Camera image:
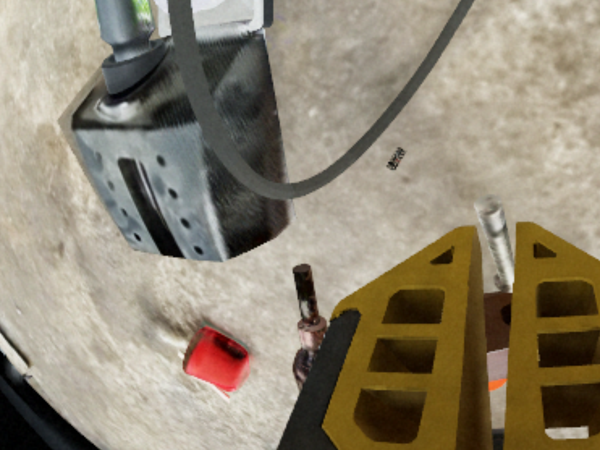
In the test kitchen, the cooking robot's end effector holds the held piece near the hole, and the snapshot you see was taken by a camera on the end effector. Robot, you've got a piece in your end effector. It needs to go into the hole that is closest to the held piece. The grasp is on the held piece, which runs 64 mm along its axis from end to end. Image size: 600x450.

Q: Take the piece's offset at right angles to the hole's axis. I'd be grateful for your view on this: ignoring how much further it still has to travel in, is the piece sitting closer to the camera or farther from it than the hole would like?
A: closer

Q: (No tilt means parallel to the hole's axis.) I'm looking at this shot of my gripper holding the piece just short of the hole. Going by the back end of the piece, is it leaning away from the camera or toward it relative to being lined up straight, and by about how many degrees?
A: Toward the camera, 15.1°

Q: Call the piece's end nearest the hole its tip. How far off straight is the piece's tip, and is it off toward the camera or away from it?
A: 15.1°, away from the camera

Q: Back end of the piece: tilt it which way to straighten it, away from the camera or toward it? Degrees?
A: Away from the camera, 15.1°
